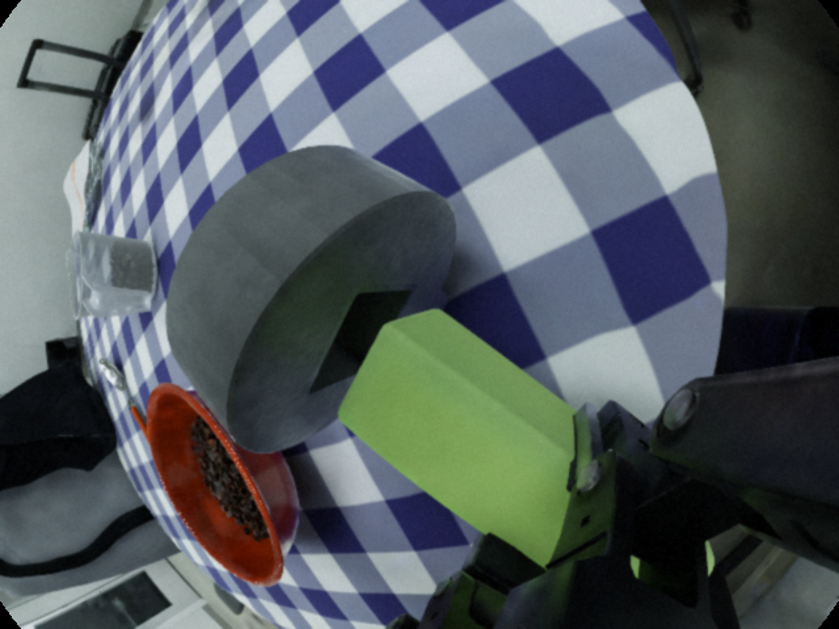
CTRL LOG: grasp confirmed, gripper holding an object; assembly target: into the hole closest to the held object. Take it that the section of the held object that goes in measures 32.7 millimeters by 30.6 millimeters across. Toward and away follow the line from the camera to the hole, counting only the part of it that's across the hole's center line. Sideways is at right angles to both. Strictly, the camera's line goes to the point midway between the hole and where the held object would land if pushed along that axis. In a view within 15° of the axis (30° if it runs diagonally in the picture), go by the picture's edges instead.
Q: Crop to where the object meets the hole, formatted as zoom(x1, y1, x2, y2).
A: zoom(260, 120, 750, 610)
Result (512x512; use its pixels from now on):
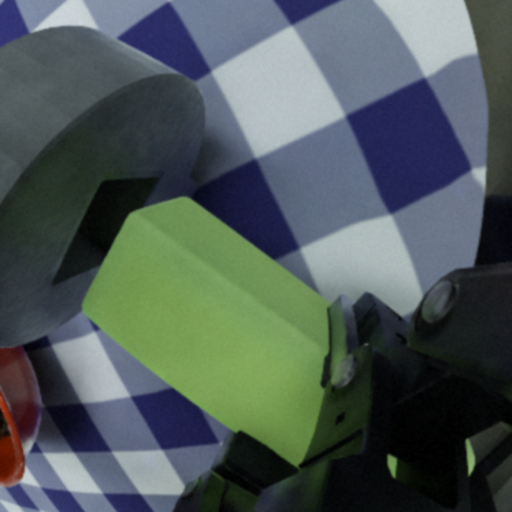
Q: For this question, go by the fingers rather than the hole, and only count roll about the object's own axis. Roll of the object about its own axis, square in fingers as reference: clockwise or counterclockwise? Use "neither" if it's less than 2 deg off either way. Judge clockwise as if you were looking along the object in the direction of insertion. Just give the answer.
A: neither
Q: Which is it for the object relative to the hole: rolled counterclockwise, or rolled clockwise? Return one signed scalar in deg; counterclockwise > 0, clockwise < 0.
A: +2
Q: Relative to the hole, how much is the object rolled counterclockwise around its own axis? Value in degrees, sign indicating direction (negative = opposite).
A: +2
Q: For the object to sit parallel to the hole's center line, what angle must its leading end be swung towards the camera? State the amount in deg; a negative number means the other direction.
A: -1
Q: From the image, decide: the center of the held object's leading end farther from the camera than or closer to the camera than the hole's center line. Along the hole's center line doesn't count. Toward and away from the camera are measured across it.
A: Closer
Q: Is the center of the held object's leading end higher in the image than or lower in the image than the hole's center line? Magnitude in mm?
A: Higher, 0.4 mm
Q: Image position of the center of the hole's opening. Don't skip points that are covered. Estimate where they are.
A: x=107, y=228
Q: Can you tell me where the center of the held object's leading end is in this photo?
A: x=131, y=245
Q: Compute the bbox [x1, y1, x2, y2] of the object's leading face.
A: [75, 191, 180, 306]
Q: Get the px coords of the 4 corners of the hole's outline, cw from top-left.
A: x=101, y=180, x=161, y=174, x=111, y=259, x=48, y=288
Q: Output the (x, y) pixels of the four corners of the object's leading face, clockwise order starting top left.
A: x=128, y=208, x=180, y=191, x=132, y=271, x=75, y=306
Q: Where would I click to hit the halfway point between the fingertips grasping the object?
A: x=322, y=363
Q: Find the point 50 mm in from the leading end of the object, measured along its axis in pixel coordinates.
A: x=284, y=362
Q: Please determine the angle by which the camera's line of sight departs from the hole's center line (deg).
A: 69 deg
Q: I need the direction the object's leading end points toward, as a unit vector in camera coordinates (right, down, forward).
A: [-0.78, -0.57, 0.26]
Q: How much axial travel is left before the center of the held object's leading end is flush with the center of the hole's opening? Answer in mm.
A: 10.3 mm
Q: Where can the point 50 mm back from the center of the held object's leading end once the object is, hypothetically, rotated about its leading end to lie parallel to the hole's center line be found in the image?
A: x=283, y=363
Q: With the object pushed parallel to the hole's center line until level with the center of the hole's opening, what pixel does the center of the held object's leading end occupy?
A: x=103, y=222
